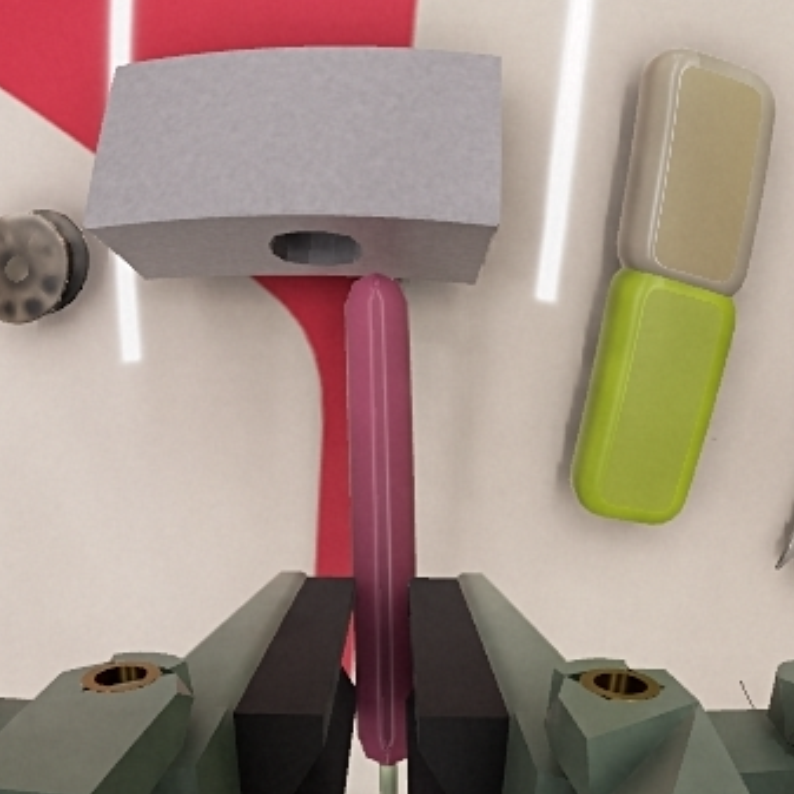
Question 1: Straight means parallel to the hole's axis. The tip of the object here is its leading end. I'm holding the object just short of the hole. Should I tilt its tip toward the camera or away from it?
Toward the camera.

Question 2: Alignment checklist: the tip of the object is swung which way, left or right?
left

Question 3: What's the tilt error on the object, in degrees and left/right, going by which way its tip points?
5° left

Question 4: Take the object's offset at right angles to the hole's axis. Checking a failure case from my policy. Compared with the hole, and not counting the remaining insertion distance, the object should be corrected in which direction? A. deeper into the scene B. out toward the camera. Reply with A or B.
A

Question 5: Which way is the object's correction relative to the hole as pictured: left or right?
Left
